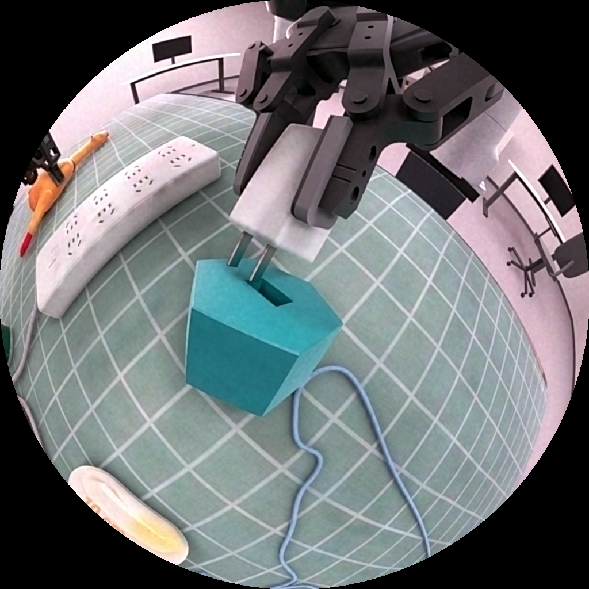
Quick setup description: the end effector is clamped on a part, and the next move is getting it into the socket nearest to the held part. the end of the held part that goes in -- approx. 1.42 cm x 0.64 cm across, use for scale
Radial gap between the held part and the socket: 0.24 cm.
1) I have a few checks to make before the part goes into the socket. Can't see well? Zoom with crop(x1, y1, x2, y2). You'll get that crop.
crop(100, 120, 340, 360)
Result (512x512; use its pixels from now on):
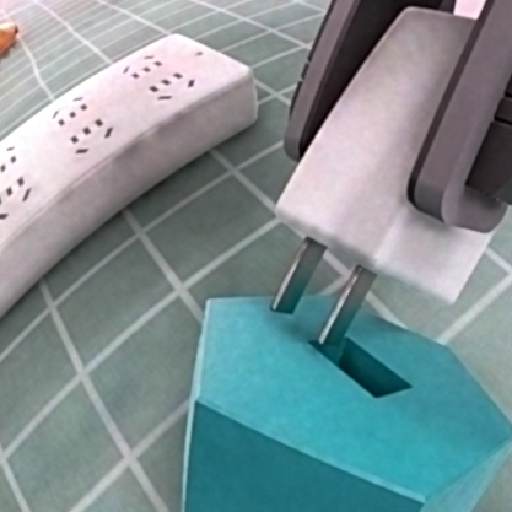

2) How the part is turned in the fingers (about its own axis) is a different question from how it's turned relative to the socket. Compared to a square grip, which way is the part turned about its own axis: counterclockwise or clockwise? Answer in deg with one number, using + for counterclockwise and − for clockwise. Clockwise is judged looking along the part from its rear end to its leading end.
7

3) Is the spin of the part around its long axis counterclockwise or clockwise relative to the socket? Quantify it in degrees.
8° counterclockwise

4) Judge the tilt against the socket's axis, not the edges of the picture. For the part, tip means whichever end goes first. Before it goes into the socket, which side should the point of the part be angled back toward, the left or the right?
It should be angled back toward the right.

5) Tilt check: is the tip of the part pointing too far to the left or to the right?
left

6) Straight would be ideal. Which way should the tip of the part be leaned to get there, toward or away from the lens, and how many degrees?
Away from the lens, 12°

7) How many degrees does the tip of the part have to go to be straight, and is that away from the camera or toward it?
12°, away from the camera

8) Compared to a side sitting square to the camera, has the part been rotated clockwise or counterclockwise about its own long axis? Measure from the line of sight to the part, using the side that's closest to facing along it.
clockwise

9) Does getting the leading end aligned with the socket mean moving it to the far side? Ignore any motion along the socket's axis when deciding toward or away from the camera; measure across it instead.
no

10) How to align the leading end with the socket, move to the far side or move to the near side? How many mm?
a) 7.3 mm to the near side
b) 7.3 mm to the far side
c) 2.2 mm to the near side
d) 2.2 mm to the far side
c

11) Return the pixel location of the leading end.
(303, 327)

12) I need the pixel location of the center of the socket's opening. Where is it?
(359, 364)

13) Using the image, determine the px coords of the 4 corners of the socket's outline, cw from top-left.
(306, 341), (346, 336), (414, 387), (375, 398)

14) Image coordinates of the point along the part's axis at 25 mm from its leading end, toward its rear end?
(367, 208)

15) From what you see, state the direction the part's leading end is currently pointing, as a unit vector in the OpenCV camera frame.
[-0.49, 0.85, 0.18]

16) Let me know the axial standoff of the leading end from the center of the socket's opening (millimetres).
2.1

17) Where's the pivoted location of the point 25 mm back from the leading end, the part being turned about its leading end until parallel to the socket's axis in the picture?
(347, 199)

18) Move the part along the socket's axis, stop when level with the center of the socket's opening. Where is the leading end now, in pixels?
(299, 337)
